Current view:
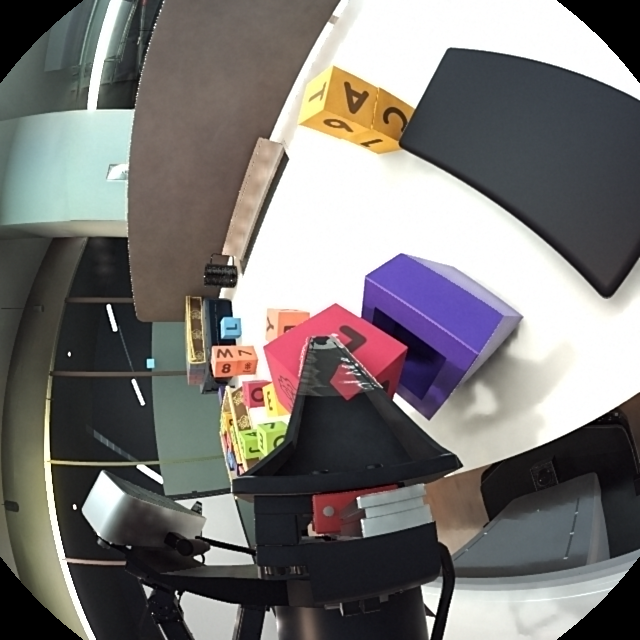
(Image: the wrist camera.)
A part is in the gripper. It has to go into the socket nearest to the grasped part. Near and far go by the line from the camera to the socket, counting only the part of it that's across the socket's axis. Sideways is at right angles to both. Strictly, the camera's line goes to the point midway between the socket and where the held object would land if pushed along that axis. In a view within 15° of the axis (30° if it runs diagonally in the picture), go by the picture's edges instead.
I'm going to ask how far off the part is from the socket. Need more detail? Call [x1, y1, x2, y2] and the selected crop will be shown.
[300, 160, 510, 370]
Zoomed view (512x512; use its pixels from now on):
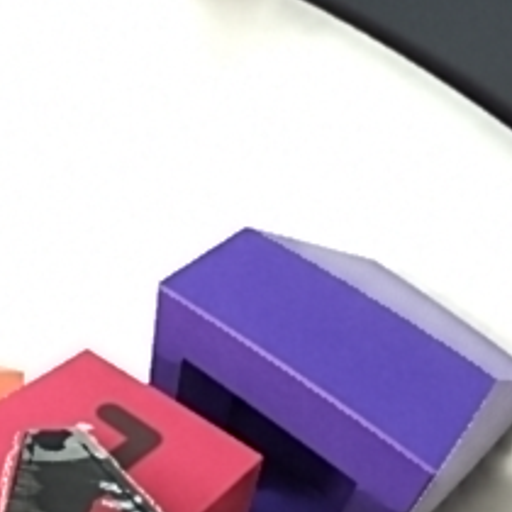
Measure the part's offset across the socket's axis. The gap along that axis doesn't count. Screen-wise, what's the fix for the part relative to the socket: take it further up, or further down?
Take it further down on the screen.
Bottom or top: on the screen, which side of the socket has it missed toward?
top
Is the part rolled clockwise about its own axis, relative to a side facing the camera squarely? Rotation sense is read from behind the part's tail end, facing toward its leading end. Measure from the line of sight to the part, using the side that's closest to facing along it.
No
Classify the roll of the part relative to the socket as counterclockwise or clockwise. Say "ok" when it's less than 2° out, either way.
Counterclockwise
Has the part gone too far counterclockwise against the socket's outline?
Yes
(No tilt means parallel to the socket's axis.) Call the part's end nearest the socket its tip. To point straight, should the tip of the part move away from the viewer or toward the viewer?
toward
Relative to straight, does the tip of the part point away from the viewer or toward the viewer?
away
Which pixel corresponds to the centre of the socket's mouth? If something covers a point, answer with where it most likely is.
(245, 480)
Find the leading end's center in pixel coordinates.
(160, 474)
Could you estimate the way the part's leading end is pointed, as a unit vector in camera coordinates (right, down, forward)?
[0.74, -0.46, 0.48]
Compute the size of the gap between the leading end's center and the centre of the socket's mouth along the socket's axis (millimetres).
17 mm
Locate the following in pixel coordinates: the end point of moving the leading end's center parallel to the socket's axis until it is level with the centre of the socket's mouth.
(207, 434)
